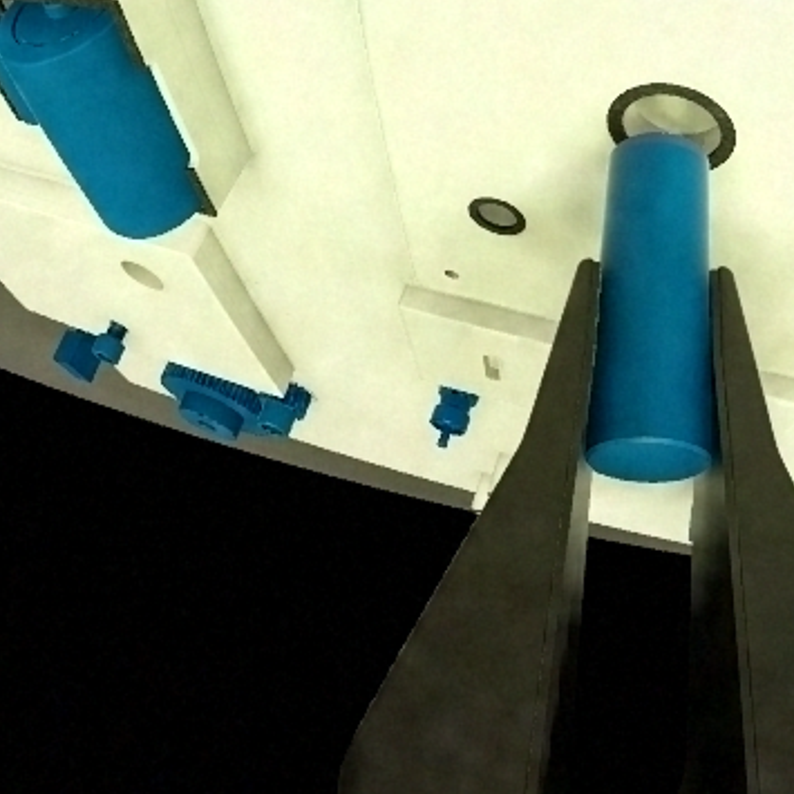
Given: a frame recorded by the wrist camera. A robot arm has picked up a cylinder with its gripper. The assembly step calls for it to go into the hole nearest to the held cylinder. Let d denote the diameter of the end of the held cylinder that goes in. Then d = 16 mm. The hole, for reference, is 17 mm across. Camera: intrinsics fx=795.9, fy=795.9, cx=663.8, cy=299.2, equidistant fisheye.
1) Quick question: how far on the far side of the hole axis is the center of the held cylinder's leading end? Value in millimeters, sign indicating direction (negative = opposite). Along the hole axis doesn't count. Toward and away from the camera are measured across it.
-3.5
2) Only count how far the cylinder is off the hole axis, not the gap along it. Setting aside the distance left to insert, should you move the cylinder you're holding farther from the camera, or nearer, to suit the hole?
Farther
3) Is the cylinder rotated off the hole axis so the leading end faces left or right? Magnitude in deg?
left, 10°
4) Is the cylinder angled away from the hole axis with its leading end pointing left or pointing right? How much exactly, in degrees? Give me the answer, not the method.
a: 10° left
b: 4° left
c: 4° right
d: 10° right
a
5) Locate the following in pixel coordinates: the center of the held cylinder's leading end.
(658, 164)
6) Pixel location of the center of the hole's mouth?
(670, 131)
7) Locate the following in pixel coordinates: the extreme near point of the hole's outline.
(680, 96)
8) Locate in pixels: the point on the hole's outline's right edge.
(720, 144)
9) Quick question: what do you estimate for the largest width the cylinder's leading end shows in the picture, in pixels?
102 px
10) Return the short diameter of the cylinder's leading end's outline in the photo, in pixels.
66 px
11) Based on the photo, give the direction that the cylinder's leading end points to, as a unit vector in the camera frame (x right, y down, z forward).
[0.02, -0.85, 0.52]
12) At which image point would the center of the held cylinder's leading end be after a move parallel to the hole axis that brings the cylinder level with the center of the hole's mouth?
(671, 117)
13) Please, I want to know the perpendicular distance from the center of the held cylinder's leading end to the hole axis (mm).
3.5 mm
